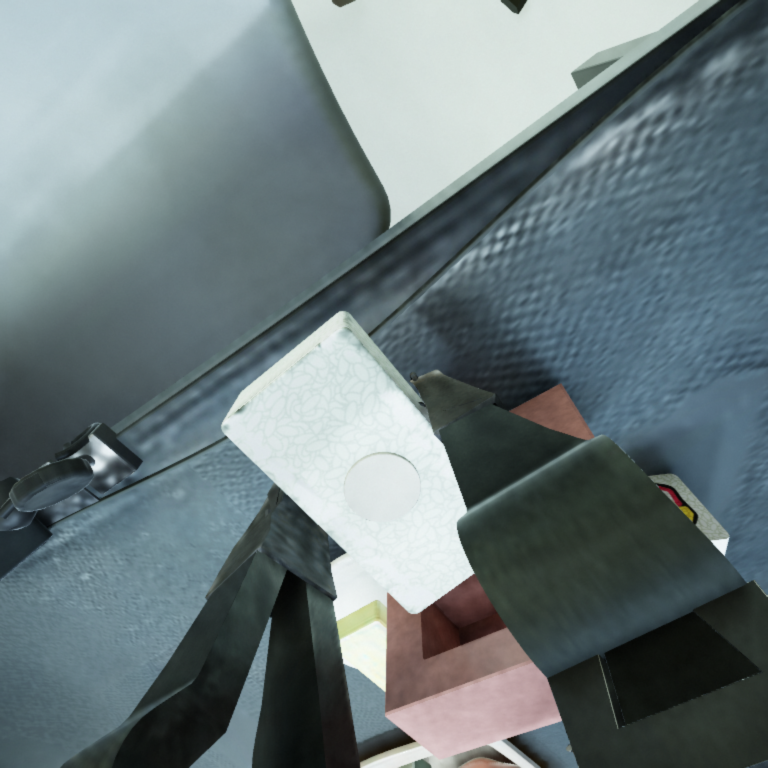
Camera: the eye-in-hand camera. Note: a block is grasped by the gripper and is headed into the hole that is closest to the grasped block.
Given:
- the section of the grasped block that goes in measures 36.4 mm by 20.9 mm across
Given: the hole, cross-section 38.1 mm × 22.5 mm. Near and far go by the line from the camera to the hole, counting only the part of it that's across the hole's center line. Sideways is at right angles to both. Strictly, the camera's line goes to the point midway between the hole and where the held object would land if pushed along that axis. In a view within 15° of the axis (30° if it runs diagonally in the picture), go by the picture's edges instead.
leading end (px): [459, 552]
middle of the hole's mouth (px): [478, 597]
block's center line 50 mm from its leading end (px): [339, 426]
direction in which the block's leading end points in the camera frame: [0.63, 0.72, 0.29]
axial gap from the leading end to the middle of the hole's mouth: 13.4 mm
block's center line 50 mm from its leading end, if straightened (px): [349, 426]
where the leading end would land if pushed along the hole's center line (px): [483, 580]
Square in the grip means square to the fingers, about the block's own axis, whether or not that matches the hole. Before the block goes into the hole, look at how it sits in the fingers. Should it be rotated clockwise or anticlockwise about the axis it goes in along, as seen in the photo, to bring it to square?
It should be rotated clockwise.
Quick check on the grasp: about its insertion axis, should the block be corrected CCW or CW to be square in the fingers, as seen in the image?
CW
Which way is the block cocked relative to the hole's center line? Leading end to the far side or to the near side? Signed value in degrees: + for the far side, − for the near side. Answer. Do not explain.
-6
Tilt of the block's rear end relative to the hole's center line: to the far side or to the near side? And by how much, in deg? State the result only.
far side, 6°
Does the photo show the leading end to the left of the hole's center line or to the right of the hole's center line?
right
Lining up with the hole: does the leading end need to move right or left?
left
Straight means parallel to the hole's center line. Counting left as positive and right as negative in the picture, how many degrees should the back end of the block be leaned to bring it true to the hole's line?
-2°
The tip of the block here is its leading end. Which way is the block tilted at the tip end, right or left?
Right
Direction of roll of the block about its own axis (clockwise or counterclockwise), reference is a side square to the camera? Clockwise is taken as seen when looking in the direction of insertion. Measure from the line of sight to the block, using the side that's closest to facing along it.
clockwise
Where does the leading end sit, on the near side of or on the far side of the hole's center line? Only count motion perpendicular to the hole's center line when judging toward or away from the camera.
far side
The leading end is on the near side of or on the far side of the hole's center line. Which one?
far side
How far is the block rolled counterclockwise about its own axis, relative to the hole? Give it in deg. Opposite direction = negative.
11
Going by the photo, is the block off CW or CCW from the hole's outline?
It's off 11° CCW.
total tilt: 6°
